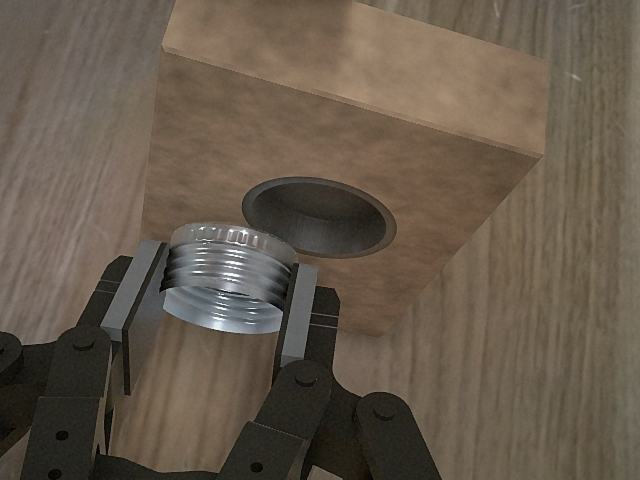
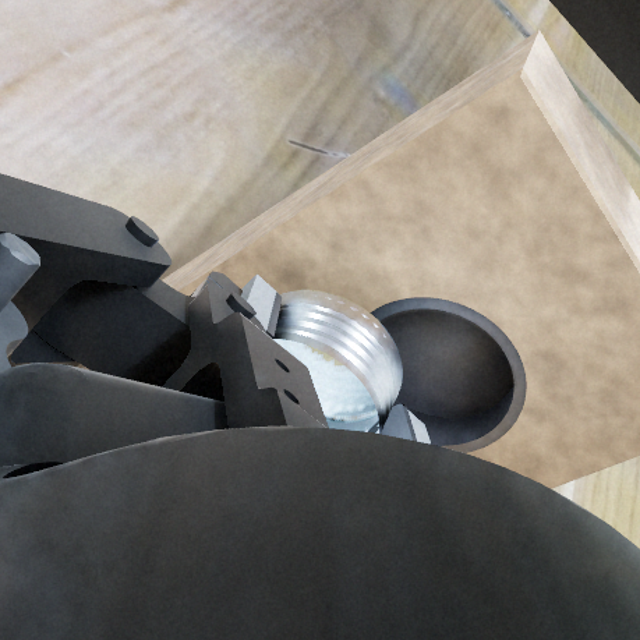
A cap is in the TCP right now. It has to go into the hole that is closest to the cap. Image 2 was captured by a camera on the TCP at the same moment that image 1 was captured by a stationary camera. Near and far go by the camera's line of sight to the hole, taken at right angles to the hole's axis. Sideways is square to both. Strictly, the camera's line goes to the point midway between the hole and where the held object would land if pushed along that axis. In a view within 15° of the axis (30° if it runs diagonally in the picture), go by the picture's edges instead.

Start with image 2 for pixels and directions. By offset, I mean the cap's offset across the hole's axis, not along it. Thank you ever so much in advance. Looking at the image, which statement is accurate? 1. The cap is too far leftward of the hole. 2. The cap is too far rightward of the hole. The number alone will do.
1
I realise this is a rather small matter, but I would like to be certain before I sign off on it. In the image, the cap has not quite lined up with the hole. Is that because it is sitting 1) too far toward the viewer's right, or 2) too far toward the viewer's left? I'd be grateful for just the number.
2
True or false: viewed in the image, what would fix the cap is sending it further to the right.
True
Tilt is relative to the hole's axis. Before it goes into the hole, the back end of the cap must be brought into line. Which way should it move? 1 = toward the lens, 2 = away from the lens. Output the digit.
1
